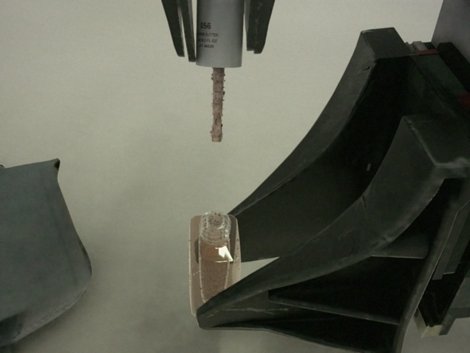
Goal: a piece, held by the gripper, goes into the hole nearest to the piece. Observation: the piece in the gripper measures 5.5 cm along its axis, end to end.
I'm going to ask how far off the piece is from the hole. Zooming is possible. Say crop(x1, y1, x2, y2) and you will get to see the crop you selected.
crop(60, 0, 330, 270)
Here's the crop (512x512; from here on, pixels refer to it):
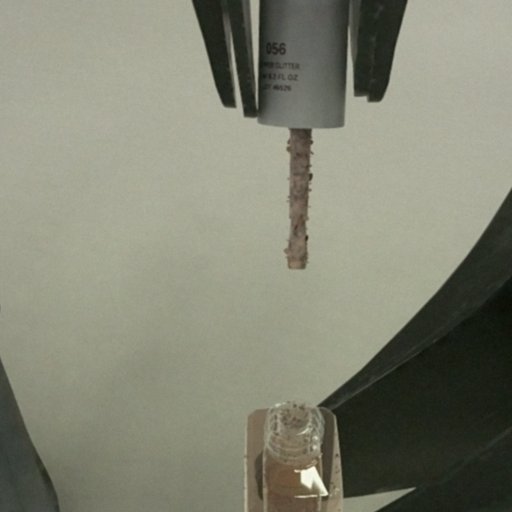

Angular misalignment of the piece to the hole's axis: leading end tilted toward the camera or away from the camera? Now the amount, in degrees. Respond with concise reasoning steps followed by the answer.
If it were straight, the piece would be seen about 52° from end-on
It's seen about 77° from end-on
Its rear end leans 77 - 52 = 25° away from the camera, so its leading end points toward the camera
=> toward, 25 deg

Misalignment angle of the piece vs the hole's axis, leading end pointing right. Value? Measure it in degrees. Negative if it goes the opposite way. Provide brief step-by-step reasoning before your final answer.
Leading end at (296, 270)
30 mm back along its center line: (301, 94)
If it were straight, that would be at (298, 117)
The difference has a component of 2.6 px right
At about 6.26 px/mm, that's 2.6 / 6.26 = 0.4 mm
Its rear end leans asin(0.4 / 30) = 1° that way, so its leading end points left
=> -1

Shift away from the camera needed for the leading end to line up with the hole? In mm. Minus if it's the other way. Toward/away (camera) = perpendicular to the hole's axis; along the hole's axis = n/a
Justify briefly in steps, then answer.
Leading end at (296, 270), hole at (294, 415)
Gap along the axis ≈ 35.2 mm
Pushed straight in, it lands at (294, 409)
Its miss has a component of 6.6 px away from the camera
Scale that way ≈ 3.69 px/mm
Offset = 6.6 / 3.69 = 1.8 mm
=> -1.8
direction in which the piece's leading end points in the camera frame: [-0.04, 0.96, 0.29]
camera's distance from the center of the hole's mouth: 18.8 cm
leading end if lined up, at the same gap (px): (296, 277)
